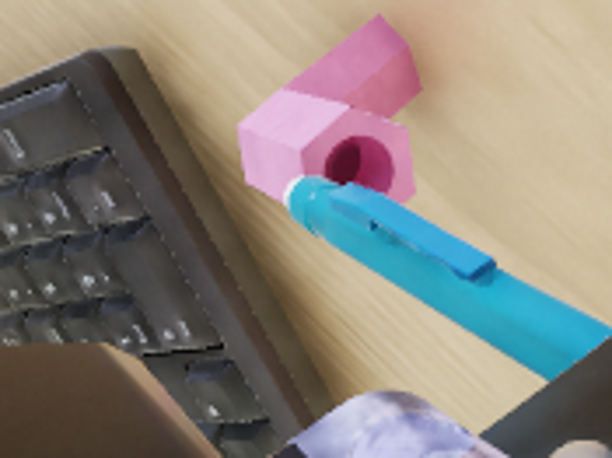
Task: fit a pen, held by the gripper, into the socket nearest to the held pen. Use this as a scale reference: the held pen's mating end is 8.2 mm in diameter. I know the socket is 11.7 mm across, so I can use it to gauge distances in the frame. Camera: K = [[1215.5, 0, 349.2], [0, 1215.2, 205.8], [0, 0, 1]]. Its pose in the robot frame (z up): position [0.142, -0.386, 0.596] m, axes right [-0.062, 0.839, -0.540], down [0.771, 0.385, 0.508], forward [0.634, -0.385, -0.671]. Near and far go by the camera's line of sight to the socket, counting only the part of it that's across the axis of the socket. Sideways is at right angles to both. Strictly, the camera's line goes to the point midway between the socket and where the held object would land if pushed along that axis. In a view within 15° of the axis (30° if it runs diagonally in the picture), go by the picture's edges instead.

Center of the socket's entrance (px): (359, 172)
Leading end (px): (301, 195)
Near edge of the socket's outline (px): (327, 157)
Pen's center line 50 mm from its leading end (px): (470, 292)
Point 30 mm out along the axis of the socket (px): (436, 202)
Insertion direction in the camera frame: [-0.34, -0.16, 0.93]
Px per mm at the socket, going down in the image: 6.4
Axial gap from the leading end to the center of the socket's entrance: 1.2 mm
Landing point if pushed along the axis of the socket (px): (299, 194)
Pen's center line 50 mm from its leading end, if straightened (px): (432, 261)

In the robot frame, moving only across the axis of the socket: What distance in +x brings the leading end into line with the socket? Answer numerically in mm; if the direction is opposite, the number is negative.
-1.5

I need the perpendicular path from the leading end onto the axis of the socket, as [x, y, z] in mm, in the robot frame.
[-1.5, 5.3, -8.6]

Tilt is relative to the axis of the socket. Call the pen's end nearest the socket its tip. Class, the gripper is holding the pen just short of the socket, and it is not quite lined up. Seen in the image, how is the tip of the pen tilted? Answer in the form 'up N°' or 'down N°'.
up 2°

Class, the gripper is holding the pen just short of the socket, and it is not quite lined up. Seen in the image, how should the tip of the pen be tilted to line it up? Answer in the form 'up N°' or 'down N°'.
down 2°

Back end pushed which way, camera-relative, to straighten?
Toward the camera.

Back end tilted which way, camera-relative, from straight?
Away from the camera.

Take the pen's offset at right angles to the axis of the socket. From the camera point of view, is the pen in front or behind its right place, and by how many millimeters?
In front, 7.6 mm

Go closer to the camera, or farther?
Farther.

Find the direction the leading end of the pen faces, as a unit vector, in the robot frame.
[0.40, -0.79, -0.47]

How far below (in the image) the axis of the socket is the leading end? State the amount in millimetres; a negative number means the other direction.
6.9

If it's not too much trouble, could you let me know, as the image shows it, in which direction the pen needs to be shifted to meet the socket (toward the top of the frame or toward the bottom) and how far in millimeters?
Toward the top of the frame, 6.9 mm
